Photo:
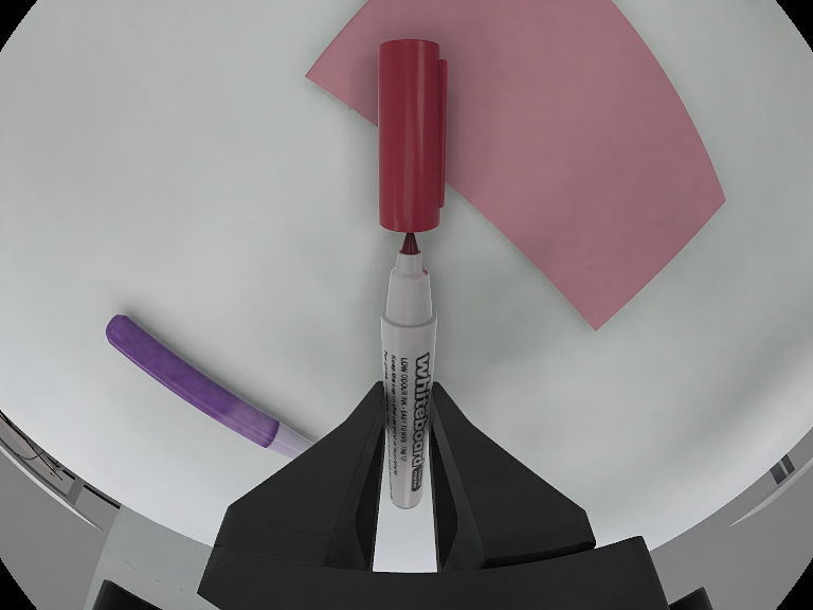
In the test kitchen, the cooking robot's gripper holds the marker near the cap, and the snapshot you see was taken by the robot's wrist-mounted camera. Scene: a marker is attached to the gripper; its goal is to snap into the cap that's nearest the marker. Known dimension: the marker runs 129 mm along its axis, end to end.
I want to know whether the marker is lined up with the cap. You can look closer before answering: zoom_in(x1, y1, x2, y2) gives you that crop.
zoom_in(310, 160, 480, 330)
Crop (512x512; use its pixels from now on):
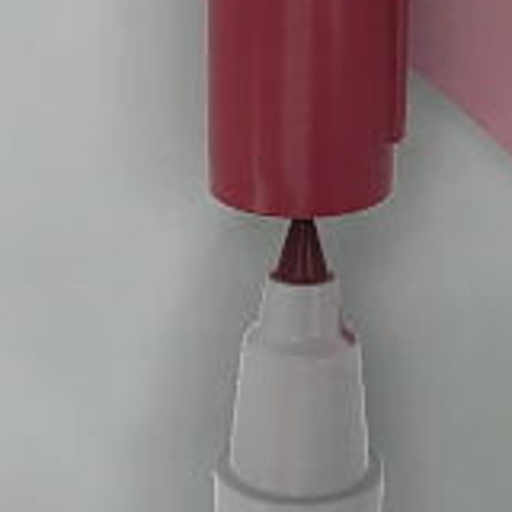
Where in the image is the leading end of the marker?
(303, 207)
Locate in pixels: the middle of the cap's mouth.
(301, 186)
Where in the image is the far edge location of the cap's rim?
(301, 161)
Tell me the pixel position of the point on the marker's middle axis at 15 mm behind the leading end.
(300, 366)
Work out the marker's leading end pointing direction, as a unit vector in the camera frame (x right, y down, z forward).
[0.01, -0.89, -0.46]
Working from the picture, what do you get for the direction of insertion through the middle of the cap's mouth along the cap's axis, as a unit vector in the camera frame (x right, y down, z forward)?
[0.00, -0.83, -0.56]
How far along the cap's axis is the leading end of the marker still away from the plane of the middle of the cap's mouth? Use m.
0.002 m
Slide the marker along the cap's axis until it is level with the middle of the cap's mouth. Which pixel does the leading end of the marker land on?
(303, 180)
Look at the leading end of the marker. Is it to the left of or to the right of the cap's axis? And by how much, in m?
0.000 m
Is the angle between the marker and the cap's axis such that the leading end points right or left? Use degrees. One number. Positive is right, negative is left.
1
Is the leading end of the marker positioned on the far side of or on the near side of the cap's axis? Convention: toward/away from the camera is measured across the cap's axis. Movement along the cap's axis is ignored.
Far side
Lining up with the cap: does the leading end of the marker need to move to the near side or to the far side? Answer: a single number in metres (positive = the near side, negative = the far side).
0.002
